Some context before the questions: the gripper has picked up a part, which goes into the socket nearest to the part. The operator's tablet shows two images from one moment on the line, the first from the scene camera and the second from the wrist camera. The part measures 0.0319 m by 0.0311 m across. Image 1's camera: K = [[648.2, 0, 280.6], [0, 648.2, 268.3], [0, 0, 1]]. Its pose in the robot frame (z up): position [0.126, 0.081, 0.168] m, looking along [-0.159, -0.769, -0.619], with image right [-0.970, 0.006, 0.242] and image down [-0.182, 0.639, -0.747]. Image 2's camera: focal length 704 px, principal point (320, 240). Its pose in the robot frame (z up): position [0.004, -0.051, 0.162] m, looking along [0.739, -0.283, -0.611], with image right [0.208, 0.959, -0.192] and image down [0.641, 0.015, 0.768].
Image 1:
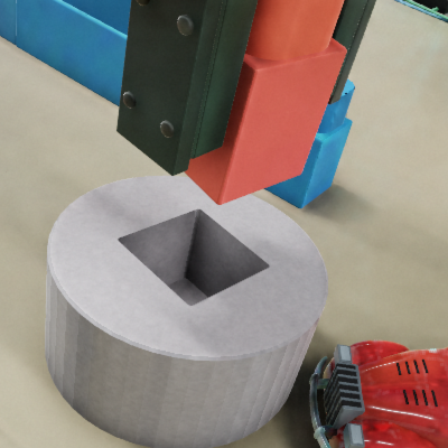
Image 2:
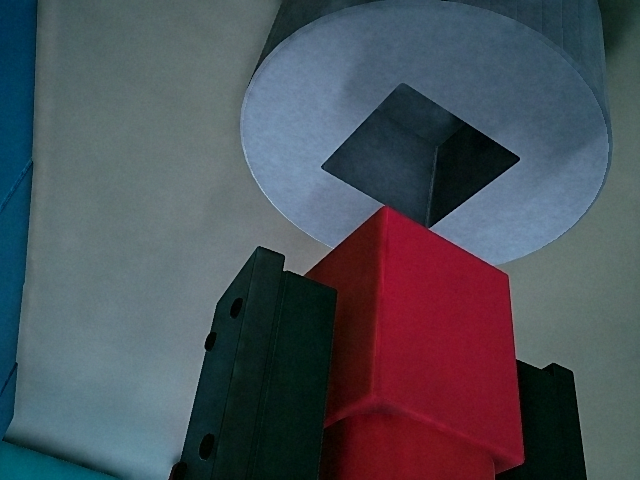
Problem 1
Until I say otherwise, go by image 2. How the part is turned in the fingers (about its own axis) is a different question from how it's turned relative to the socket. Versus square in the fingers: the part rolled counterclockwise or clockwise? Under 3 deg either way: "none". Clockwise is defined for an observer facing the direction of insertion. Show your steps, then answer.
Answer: Across its leading end, its midline runs from (334, 247) to (455, 311)
Square in the fingers, that would run from (329, 252) to (461, 306)
So it's rolled about 7° clockwise
=> Clockwise
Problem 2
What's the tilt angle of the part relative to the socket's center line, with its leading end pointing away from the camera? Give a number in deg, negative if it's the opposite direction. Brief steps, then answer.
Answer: If it were straight, the part would be seen about 54° from end-on
It's seen about 52° from end-on
Its back end leans 54 - 52 = 2° towards the camera, so its leading end points away from the camera
=> 2
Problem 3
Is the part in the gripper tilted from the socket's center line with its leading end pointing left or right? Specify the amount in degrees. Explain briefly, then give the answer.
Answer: Leading end at (397, 280)
30 mm back along its center line: (391, 415)
If it were straight, that would be at (375, 416)
The difference has a component of 15.1 px right
At about 5.74 px/mm, that's 15.1 / 5.74 = 2.6 mm
Its back end leans asin(2.6 / 30) = 5° that way, so its leading end points left
=> Left, 5 deg
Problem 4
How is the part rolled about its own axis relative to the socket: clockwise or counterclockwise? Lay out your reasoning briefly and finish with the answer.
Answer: Across its leading end, its midline runs from (334, 247) to (455, 311)
Matched to the socket, that would run from (332, 249) to (457, 309)
So it's rolled about 2° clockwise
=> Clockwise
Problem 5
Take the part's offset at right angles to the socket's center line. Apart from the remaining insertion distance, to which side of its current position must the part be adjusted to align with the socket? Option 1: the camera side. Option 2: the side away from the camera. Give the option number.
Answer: 2
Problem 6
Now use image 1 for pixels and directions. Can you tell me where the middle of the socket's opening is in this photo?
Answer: (195, 253)
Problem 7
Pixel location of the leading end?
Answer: (225, 154)
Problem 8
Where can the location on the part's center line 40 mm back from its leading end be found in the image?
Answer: (261, 17)
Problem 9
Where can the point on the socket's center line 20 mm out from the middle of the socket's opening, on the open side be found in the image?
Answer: (206, 200)
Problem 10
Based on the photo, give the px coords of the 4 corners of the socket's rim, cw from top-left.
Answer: (116, 239), (199, 208), (271, 266), (190, 306)
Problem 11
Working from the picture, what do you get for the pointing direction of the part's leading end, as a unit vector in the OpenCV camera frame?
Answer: [-0.27, 0.68, 0.68]
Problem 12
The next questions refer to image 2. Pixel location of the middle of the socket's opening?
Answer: (416, 163)
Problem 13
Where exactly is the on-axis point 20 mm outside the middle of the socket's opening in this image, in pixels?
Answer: (406, 227)
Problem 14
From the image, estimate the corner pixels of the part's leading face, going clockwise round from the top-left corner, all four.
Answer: (291, 285), (384, 203), (510, 275), (407, 341)
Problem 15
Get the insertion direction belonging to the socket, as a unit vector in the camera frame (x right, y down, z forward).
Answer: [0.19, -0.77, 0.61]
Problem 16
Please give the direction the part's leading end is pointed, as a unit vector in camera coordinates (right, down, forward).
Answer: [0.11, -0.75, 0.66]
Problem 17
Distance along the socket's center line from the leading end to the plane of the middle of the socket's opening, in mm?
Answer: 36.4 mm
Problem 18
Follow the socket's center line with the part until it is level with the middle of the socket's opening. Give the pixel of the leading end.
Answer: (416, 155)
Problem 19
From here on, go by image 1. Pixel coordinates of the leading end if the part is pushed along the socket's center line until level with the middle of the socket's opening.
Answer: (203, 255)
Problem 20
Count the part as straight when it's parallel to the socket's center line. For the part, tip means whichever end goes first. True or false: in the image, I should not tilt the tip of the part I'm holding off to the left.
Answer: True
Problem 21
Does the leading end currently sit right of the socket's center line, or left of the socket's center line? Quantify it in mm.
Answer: Right, 2.5 mm
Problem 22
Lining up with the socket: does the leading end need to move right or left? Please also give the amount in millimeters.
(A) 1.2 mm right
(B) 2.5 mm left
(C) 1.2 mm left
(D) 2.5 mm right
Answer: B
